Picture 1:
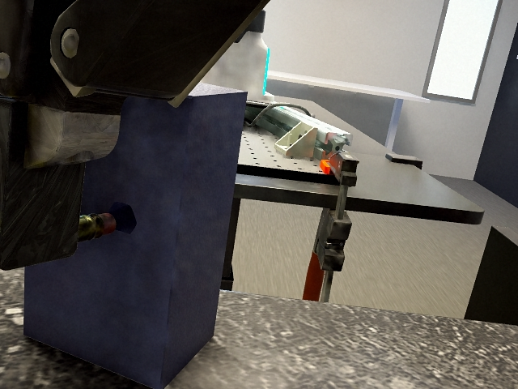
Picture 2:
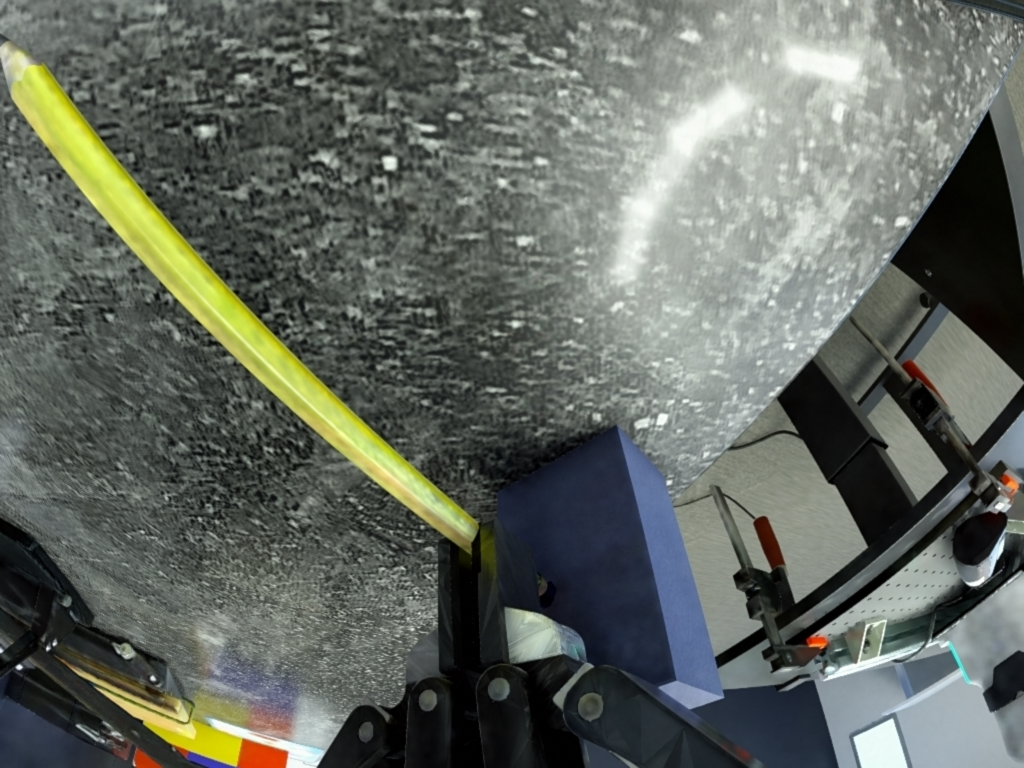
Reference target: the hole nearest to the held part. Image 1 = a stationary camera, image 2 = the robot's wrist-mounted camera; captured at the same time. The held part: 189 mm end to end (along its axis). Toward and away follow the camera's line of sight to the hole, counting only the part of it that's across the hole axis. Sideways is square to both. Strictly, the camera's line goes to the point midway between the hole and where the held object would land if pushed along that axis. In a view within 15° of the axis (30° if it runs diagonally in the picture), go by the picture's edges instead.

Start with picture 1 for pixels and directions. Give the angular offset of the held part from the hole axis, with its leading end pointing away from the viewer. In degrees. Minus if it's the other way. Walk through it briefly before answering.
If it were straight, the held part would be seen about 41° from end-on
It's seen about 48° from end-on
Its rear end leans 48 - 41 = 7° away from the viewer, so its leading end points toward the viewer
Answer: -7
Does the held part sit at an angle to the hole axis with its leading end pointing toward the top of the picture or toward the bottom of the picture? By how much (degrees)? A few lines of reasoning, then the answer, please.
Leading end at (109, 223)
10 mm back along its center line: (82, 228)
If it were straight, that would be at (87, 232)
The difference has a component of 5.5 px toward the top of the picture
At about 3.63 px/mm, that's 5.5 / 3.63 = 1.5 mm
Its rear end leans asin(1.5 / 10) = 9° that way, so its leading end points toward the bottom of the picture
Answer: Down, 9 degrees
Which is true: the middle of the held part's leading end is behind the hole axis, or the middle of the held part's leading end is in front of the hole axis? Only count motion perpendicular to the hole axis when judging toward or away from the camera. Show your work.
Picture 1: leading end at (109, 223), hole at (121, 219)
Picture 2: leading end at (539, 587), hole at (542, 594)
Let g be the gap along the axis, d the offset away from picture 1's camera, and s the offset downward in picture 1
s ≈ -0.3 mm
In picture 1 it looks 3.5 mm out along the axis: 0.64 g + 0.77 d = 3.5
In picture 2 it looks 2.1 mm out along the axis: 0.69 g - 0.17 d + 0.71 s = 2.1
Solving: g = 3.7 mm, d = 1.5 mm
Answer: Behind
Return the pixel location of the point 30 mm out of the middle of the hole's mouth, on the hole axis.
(47, 251)
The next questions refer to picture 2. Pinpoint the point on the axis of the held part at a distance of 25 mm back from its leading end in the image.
(497, 556)
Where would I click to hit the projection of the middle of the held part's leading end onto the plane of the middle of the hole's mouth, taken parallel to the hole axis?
(546, 591)
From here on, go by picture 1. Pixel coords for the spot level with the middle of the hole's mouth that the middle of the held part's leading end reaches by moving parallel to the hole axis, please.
(117, 219)
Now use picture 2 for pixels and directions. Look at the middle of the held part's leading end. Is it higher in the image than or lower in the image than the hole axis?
Higher
